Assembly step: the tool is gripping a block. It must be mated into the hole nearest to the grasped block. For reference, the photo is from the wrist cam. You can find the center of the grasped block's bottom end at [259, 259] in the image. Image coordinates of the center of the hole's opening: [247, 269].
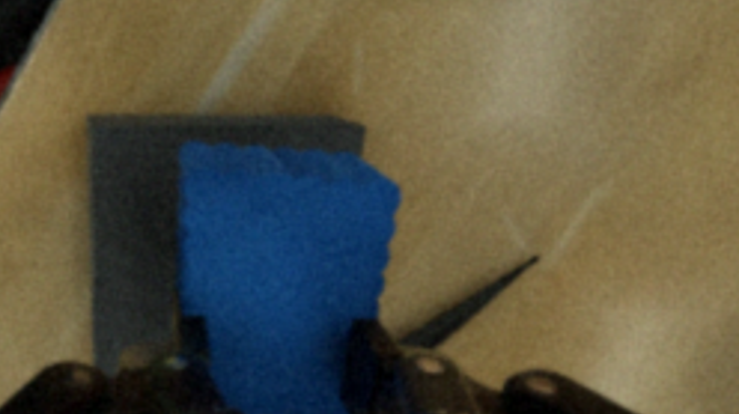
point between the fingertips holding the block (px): [261, 319]
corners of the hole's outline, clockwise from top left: [175, 169], [332, 167], [307, 353], [169, 363]
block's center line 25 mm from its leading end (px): [275, 298]
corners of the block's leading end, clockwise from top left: [179, 140], [362, 145], [328, 361], [171, 358]
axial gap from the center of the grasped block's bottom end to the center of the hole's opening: 29 mm
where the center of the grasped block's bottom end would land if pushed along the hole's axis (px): [230, 227]
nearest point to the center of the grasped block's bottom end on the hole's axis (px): [278, 307]
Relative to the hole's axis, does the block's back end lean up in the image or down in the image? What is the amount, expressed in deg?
0°
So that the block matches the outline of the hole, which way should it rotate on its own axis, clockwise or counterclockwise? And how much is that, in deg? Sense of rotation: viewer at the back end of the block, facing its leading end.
0°
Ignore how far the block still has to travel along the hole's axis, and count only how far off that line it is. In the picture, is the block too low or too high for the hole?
It's too high in the picture.
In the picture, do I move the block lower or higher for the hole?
Move it lower in the picture.
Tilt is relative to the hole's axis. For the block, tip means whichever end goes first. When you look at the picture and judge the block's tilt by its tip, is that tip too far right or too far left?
The tip is too far right.
